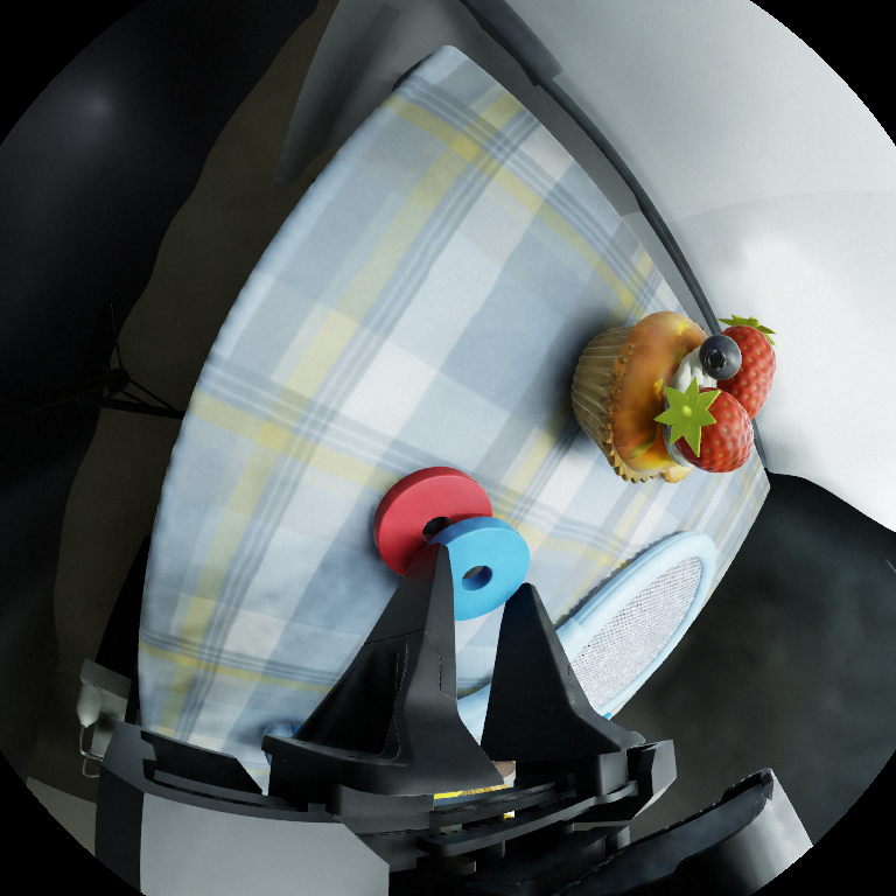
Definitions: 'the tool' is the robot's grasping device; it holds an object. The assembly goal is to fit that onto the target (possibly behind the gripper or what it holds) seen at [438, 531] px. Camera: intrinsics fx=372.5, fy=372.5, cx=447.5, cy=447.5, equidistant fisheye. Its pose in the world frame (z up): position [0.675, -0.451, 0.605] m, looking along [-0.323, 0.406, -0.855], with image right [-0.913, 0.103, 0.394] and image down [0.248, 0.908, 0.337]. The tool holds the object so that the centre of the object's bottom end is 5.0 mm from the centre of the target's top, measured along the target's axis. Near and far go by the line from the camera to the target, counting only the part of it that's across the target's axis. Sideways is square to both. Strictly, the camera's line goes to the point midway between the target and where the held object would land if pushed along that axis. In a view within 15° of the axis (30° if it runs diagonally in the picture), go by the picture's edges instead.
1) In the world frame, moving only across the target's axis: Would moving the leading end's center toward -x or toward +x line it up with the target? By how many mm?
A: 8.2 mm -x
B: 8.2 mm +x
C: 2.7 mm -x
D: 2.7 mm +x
B
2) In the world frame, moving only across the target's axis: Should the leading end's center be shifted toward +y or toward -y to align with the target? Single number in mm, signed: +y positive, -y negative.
-16.3
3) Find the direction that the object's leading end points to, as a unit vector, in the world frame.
[-0.06, -0.01, -1.00]
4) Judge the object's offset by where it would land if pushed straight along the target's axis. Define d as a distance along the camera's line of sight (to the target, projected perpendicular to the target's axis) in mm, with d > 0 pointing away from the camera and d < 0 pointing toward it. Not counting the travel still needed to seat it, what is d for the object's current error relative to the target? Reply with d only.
18.2
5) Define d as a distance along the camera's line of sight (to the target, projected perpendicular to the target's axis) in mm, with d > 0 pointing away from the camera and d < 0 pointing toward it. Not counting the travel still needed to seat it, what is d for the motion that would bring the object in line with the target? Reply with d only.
-18.2
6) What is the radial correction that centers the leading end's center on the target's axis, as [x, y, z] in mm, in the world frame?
[8.2, -16.3, 0.0]
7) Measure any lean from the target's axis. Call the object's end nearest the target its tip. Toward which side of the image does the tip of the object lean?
Right
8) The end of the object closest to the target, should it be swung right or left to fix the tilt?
It should be swung left.
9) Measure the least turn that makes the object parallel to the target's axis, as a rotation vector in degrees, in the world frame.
[0, -4, 0]
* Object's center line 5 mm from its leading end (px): (474,574)
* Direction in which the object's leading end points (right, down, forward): [-0.34, -0.36, 0.87]
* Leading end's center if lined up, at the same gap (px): (444,539)
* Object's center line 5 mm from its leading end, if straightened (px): (474,573)
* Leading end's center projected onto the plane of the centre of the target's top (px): (463,558)
